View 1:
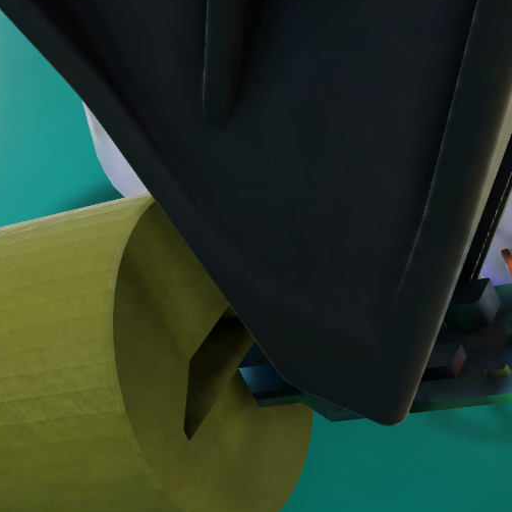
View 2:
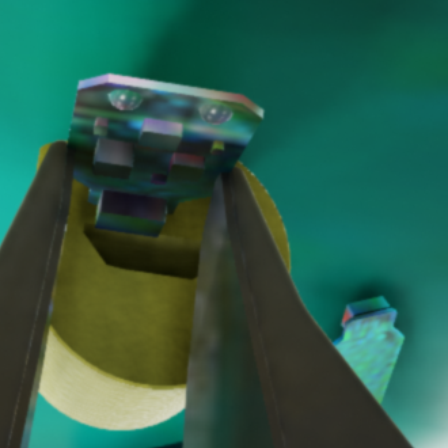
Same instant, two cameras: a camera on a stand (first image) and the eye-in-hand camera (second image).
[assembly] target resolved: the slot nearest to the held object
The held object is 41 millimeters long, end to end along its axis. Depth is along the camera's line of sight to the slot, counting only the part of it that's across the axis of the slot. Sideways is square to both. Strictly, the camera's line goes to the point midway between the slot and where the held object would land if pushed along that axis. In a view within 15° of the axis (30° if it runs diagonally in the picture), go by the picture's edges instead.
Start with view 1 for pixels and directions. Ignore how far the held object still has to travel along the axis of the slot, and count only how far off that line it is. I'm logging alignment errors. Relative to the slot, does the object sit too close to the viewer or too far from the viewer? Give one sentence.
It sits too far from the viewer.
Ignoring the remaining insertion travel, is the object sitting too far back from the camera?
Yes.
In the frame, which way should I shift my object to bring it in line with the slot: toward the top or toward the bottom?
top
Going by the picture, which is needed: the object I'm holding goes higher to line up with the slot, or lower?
higher
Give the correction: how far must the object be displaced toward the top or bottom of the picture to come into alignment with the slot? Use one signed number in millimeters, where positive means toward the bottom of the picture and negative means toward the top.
-1.1 mm
